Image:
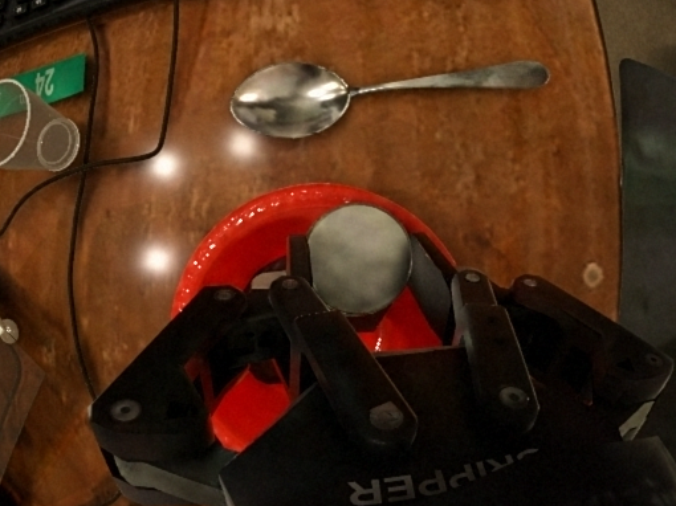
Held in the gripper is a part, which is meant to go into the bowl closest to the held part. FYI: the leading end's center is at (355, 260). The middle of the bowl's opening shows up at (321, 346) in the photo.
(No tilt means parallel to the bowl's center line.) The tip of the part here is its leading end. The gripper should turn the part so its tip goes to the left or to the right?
So the tip goes to the right.
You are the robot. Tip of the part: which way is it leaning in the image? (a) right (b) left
b
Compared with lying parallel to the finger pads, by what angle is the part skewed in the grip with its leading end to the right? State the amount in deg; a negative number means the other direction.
1
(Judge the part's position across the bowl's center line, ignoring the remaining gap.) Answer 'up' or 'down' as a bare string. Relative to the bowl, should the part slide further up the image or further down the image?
down
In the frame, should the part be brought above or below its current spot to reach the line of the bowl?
Below
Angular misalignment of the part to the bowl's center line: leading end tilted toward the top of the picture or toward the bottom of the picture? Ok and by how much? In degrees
Down, 8°
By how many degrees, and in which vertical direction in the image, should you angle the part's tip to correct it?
8° up
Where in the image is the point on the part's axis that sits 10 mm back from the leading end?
(359, 257)
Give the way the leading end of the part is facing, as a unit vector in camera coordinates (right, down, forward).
[-0.01, 0.22, 0.98]
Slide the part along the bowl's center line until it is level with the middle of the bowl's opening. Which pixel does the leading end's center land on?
(353, 258)
